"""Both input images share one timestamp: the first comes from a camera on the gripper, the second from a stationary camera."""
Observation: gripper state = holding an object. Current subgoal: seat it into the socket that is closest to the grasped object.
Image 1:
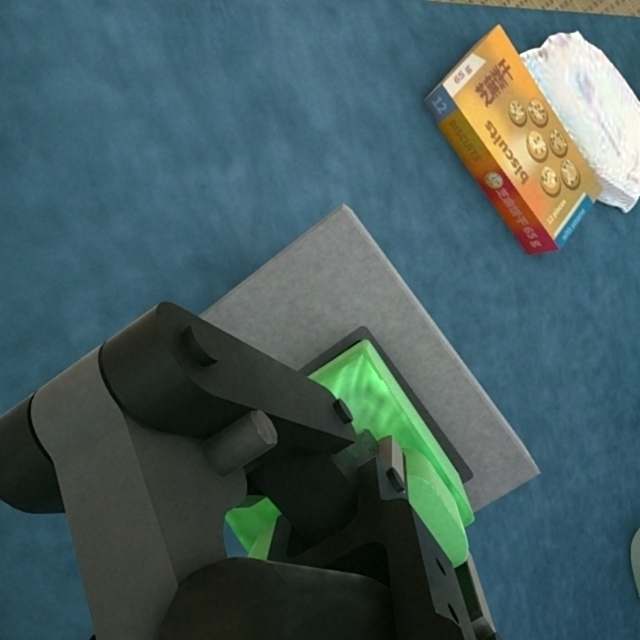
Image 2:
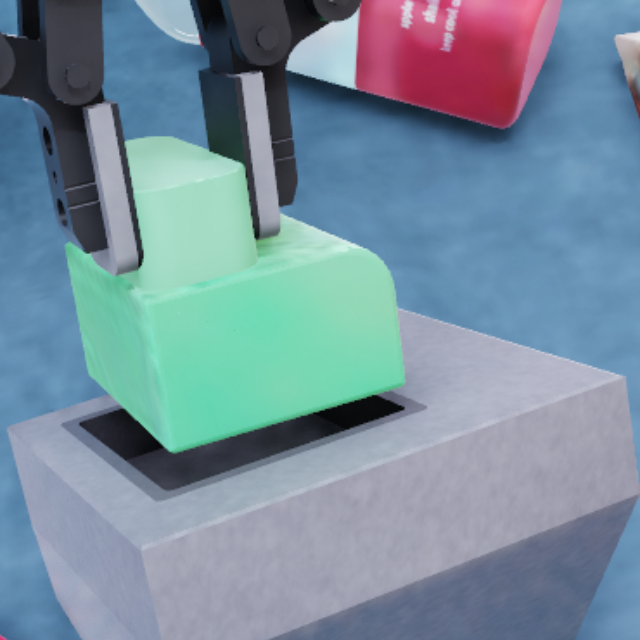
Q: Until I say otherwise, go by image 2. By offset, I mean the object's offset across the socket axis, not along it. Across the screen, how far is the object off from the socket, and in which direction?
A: 3 mm to the right

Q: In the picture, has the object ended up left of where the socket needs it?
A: No

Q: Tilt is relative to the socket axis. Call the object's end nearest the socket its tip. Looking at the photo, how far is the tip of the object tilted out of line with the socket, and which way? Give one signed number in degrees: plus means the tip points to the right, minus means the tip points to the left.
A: -3.0°

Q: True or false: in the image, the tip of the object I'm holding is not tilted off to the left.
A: False

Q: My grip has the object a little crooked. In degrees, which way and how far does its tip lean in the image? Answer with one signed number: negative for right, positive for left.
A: 3.0°

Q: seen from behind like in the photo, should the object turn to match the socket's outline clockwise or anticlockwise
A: anticlockwise

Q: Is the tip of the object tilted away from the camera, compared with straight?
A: Yes

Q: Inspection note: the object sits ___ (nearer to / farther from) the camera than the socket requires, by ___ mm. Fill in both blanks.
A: Nearer to, 3 mm

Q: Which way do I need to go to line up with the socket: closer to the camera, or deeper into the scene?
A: Deeper into the scene.

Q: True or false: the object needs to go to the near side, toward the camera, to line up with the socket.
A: False
